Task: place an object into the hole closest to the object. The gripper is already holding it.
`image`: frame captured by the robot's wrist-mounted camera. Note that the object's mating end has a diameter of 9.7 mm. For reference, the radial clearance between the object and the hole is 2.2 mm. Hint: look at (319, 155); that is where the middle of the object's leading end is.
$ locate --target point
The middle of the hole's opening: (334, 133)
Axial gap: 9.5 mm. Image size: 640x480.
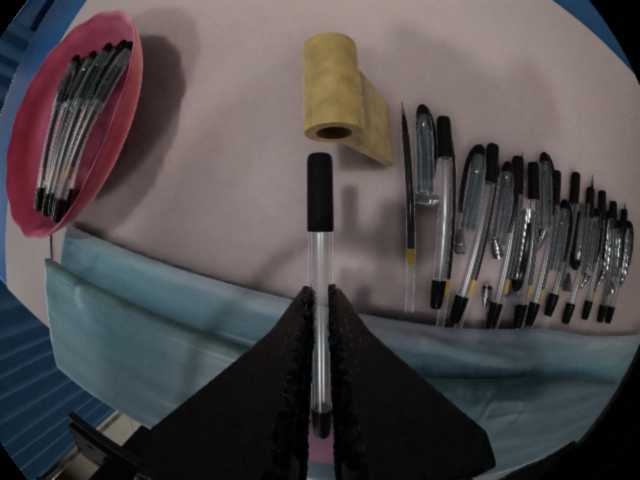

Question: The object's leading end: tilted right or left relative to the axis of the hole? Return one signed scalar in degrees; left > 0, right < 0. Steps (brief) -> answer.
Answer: Leading end at (319, 155)
50 mm back along its center line: (320, 289)
If it were straight, that would be at (323, 289)
The difference has a component of 2.9 px left
At about 2.68 px/mm, that's 2.9 / 2.68 = 1.1 mm
Its back end leans asin(1.1 / 50) = 1° that way, so its leading end points right
Final answer: -1

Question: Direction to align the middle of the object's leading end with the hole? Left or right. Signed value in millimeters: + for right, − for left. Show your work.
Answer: Leading end at (319, 155), hole at (334, 133)
Gap along the axis ≈ 9.5 mm
Pushed straight in, it lands at (318, 131)
Its miss has a component of 15.1 px left
Scale that way ≈ 2.61 px/mm
Offset = 15.1 / 2.61 = 5.8 mm
Final answer: 5.8

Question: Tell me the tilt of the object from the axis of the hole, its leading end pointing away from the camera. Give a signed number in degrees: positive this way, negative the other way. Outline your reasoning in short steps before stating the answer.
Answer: Leading end at (319, 155)
50 mm back along its center line: (320, 289)
If it were straight, that would be at (323, 289)
The difference has a component of 0.1 px away from the camera
At about 0.65 px/mm, that's 0.1 / 0.65 = 0.2 mm
Its back end leans asin(0.2 / 50) = 0° that way
Final answer: 0

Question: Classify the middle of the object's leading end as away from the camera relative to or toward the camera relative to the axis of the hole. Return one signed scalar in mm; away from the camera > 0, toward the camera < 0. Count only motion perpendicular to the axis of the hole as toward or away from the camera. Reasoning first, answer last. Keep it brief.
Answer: Leading end at (319, 155), hole at (334, 133)
Gap along the axis ≈ 9.5 mm
Pushed straight in, it lands at (318, 131)
Its miss has a component of 2.5 px toward the camera
Scale that way ≈ 0.89 px/mm
Offset = 2.5 / 0.89 = 2.8 mm
Final answer: -2.8

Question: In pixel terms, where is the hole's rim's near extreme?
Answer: (334, 126)

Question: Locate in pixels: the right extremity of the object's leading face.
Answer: (332, 154)

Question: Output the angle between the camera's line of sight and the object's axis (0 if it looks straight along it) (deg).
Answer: 75°

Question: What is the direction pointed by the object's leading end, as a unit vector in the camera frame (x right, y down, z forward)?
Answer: [-0.01, -1.00, -0.06]
